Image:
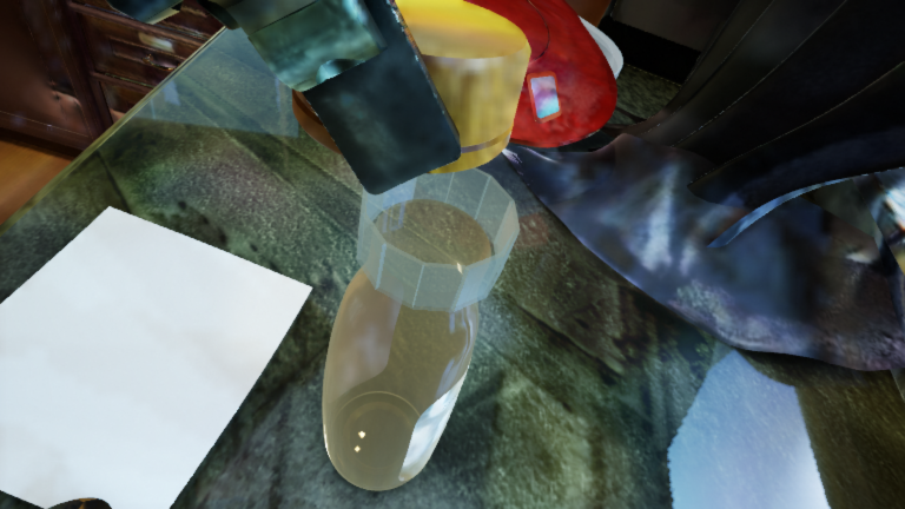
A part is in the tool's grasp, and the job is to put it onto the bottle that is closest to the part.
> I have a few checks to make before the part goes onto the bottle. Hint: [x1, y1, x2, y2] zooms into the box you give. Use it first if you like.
[140, 0, 630, 490]
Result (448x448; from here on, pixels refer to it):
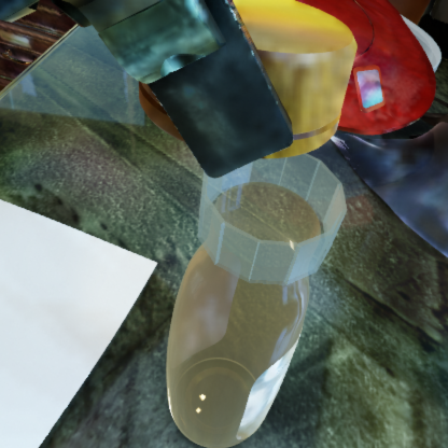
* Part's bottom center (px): (241, 106)
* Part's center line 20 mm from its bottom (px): (250, 29)
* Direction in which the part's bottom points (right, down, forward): [-0.17, 0.77, 0.62]
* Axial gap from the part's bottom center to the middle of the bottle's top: 30.5 mm
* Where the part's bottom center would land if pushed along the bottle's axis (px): (227, 188)
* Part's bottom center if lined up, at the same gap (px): (296, 110)

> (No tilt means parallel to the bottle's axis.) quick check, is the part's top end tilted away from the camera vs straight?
yes

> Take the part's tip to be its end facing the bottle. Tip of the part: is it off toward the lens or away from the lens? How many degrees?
Toward the lens, 9.5°

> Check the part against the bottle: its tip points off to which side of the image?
Right

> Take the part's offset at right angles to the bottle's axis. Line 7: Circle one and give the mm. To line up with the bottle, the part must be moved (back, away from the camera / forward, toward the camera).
Back, away from the camera, 4.5 mm

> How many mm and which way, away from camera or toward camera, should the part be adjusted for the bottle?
4.5 mm away from the camera.
